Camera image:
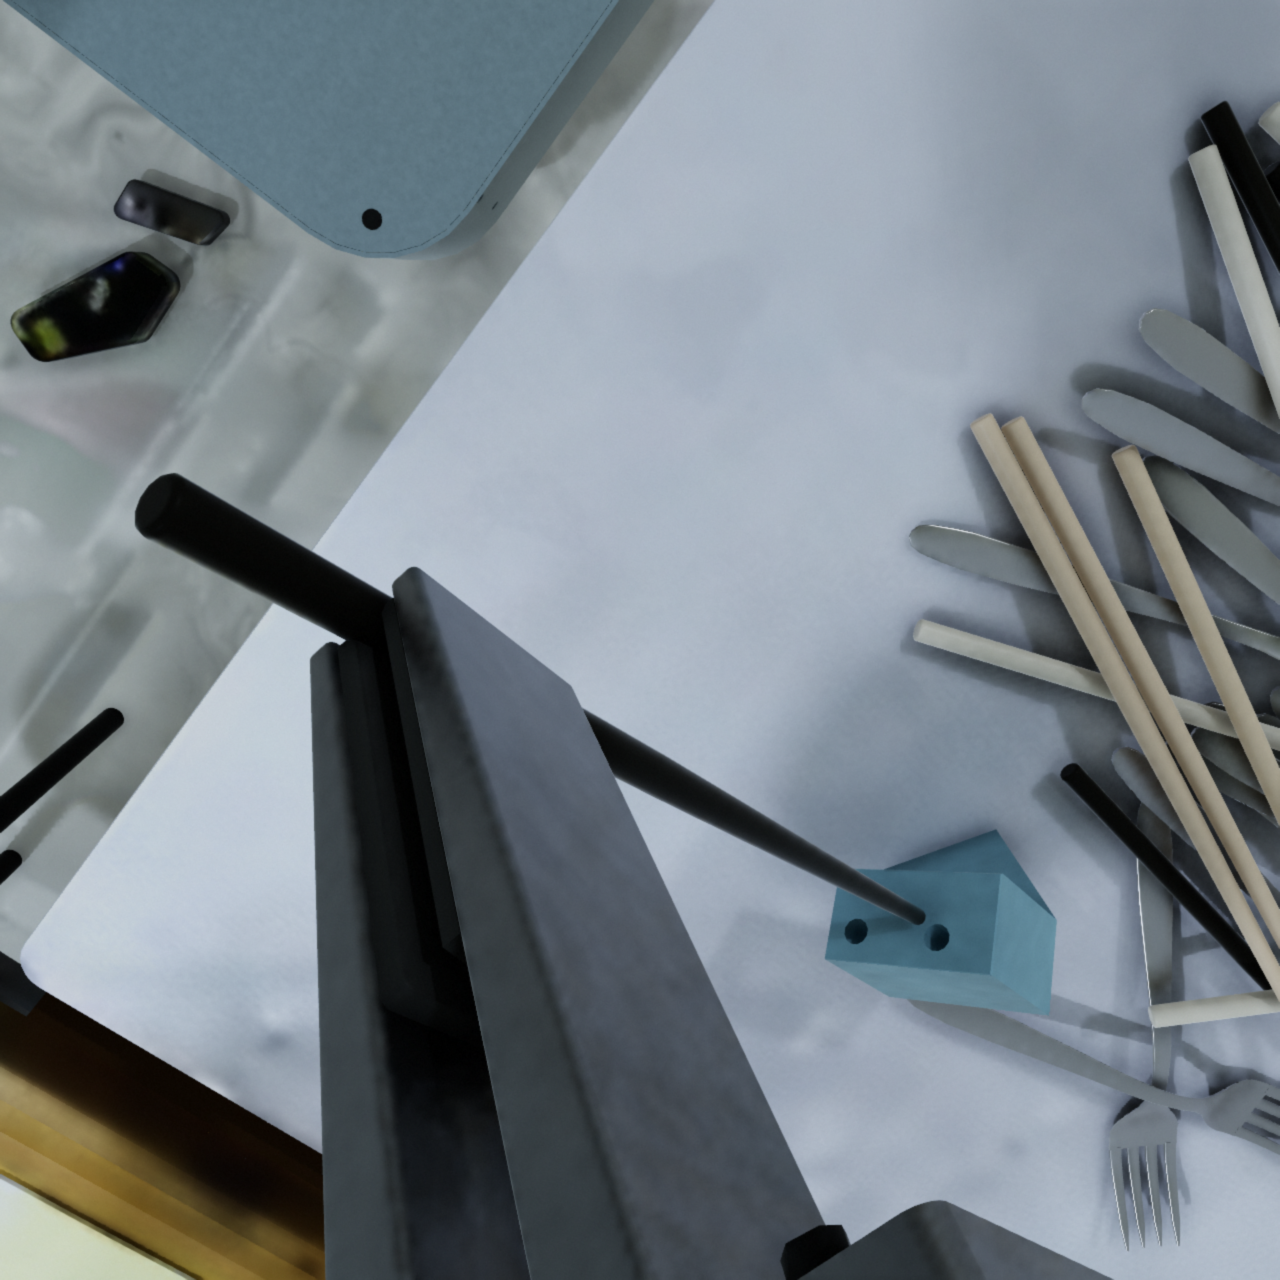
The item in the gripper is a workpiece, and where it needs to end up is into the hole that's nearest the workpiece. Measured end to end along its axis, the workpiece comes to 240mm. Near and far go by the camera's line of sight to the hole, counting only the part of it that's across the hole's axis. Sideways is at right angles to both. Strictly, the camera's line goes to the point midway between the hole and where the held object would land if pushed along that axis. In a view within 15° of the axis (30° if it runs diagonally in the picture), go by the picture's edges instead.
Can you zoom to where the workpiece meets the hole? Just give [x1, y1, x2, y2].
[880, 870, 980, 970]
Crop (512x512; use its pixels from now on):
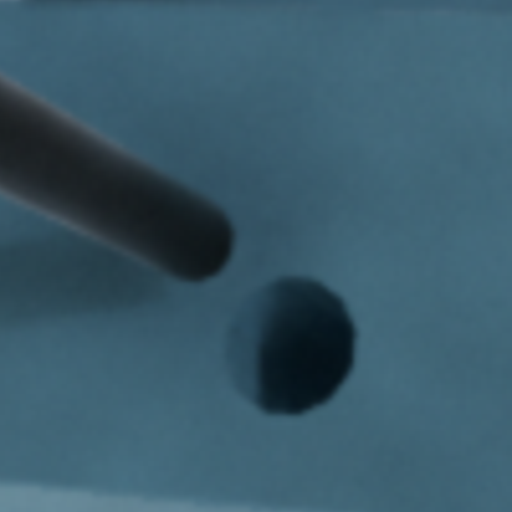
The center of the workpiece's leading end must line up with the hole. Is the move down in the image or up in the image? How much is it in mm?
down, 1.7 mm
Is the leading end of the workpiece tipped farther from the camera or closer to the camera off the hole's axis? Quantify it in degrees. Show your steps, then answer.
If it were straight, the workpiece would be seen about 31° from end-on
It's seen about 20° from end-on
Its back end leans 31 - 20 = 11° closer to the camera, so its leading end points farther from the camera
Answer: farther, 11 degrees
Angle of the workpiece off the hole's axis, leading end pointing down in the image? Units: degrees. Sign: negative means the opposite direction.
-3
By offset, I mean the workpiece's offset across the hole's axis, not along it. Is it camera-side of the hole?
No.
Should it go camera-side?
Yes.
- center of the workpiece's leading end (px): [196, 241]
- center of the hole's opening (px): [289, 345]
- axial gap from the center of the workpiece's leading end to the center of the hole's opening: 3.1 mm
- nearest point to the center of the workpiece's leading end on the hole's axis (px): [263, 327]
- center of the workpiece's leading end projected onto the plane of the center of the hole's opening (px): [222, 259]
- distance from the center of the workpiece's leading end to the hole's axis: 6.1 mm
